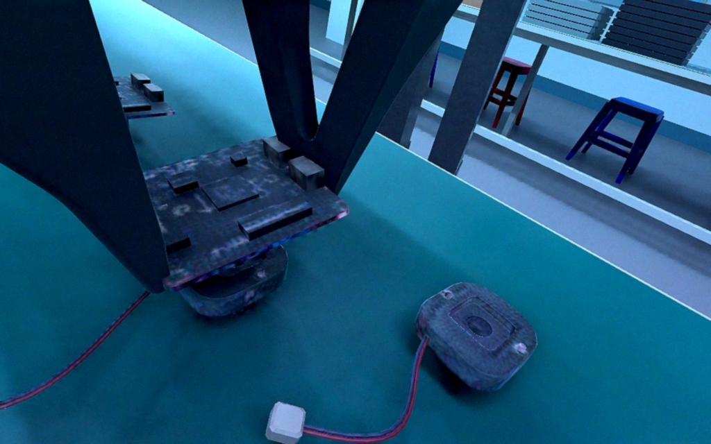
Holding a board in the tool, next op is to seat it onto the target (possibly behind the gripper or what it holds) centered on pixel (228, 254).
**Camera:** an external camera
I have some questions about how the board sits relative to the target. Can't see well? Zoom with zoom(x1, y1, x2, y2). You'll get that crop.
zoom(70, 80, 430, 440)
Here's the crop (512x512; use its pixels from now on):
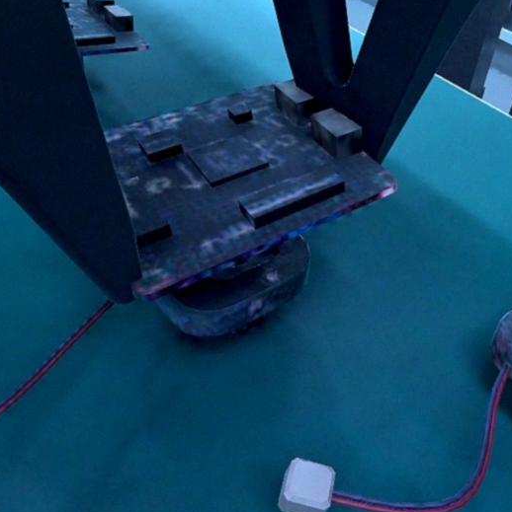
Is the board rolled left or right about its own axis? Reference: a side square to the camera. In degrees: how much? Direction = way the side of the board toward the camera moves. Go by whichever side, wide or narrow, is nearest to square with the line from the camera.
Right, 18°
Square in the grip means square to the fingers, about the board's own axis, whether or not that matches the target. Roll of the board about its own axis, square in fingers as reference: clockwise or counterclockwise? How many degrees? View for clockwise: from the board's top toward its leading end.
Clockwise, 7°
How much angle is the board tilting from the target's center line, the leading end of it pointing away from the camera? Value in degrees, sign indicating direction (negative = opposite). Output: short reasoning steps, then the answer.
Leading end at (227, 173)
10 mm back along its center line: (216, 116)
If it were straight, that would be at (229, 114)
The difference has a component of 1.7 px toward the camera
At about 3.3 px/mm, that's 1.7 / 3.3 = 0.5 mm
Its top leans asin(0.5 / 10) = 3° that way, so its leading end points away from the camera
So: 3
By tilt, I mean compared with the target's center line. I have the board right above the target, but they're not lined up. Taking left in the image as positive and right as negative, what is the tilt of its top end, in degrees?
10°
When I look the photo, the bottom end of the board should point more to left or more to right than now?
left
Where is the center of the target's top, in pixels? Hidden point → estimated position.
(224, 248)
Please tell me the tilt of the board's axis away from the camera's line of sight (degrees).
54°
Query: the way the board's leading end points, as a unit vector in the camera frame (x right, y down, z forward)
[-0.05, 0.77, 0.64]
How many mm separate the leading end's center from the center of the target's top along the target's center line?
15.2 mm
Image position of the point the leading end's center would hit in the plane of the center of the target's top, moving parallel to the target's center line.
(225, 248)
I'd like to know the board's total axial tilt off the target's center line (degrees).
10°
